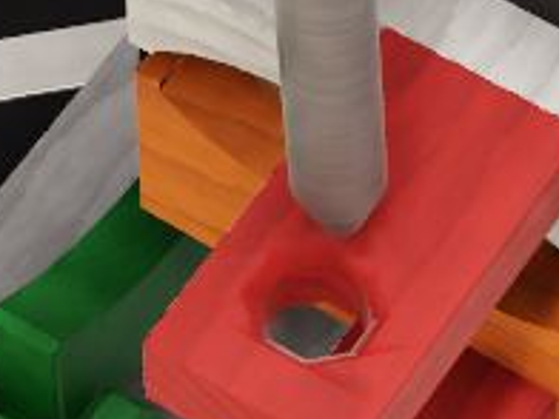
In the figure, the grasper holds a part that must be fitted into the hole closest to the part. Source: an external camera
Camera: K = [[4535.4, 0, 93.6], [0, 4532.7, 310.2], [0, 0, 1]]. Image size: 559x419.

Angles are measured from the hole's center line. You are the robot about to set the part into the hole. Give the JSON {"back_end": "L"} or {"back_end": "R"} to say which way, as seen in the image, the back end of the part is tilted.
{"back_end": "L"}
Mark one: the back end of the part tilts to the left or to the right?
left
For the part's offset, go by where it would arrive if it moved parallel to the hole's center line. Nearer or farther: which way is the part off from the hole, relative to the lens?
Farther
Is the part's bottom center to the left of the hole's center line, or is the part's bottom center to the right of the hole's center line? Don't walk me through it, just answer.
Right
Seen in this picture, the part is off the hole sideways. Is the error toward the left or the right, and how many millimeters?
Toward the right, 2 mm
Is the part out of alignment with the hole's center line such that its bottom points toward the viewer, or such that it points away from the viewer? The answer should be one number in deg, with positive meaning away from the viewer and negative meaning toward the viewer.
-4
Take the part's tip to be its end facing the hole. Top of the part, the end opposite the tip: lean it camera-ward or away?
Camera-ward
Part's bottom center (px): (341, 221)
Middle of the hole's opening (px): (316, 302)
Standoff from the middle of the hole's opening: 2 mm
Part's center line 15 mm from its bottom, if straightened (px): (343, 122)
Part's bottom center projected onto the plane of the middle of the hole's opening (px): (341, 234)
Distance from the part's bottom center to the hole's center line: 7 mm
